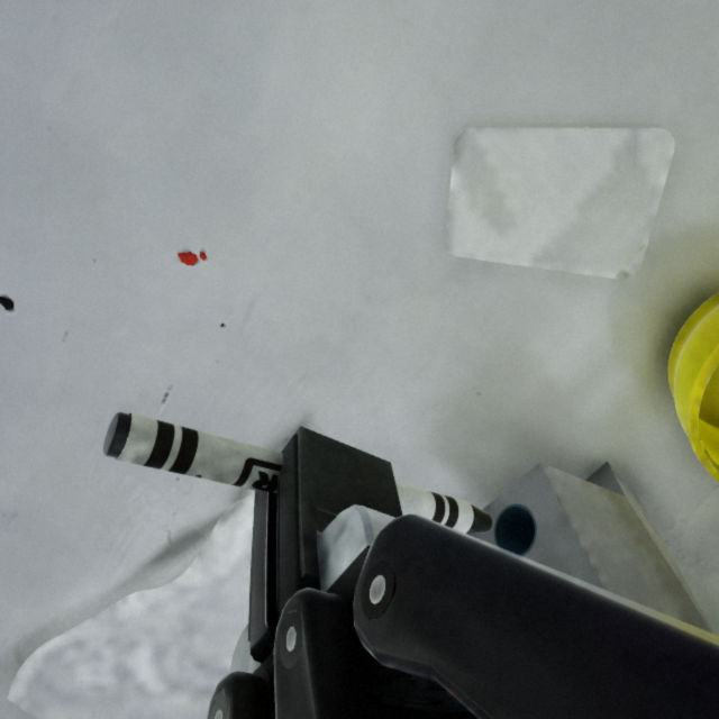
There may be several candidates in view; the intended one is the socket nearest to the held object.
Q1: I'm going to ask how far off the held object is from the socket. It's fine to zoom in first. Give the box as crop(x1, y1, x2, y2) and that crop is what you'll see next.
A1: crop(390, 430, 620, 660)
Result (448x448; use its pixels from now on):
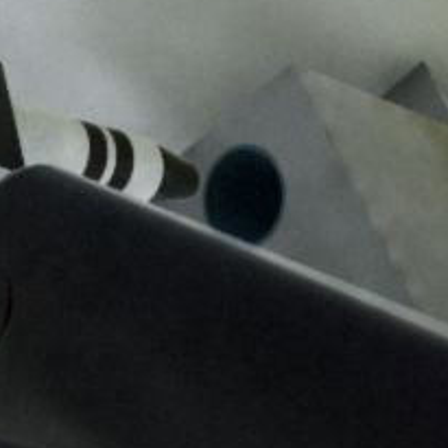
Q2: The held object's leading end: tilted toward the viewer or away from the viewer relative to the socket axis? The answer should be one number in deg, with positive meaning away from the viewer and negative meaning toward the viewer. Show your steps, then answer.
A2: Leading end at (188, 182)
20 mm back along its center line: (68, 153)
If it were straight, that would be at (70, 147)
The difference has a component of 0.3 px toward the viewer
At about 5.81 px/mm, that's 0.3 / 5.81 = 0.1 mm
Its back end leans asin(0.1 / 20) = 0° that way
So: 0
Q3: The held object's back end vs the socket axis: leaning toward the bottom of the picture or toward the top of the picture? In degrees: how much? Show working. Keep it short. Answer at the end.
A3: Leading end at (188, 182)
20 mm back along its center line: (68, 153)
If it were straight, that would be at (70, 147)
The difference has a component of 6.2 px toward the bottom of the picture
At about 8.96 px/mm, that's 6.2 / 8.96 = 0.7 mm
Its back end leans asin(0.7 / 20) = 2° that way, so its leading end points toward the top of the picture
So: 2° down
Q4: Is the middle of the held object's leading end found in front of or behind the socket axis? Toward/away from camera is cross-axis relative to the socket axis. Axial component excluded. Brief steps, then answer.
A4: Leading end at (188, 182), socket at (242, 196)
Gap along the axis ≈ 14.0 mm
Pushed straight in, it lands at (262, 203)
Its miss has a component of 20.8 px toward the viewer
Scale that way ≈ 6.16 px/mm
Offset = 20.8 / 6.16 = 3.4 mm
So: In front
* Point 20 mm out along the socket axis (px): (136, 165)
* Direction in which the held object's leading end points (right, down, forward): [0.80, 0.31, 0.51]
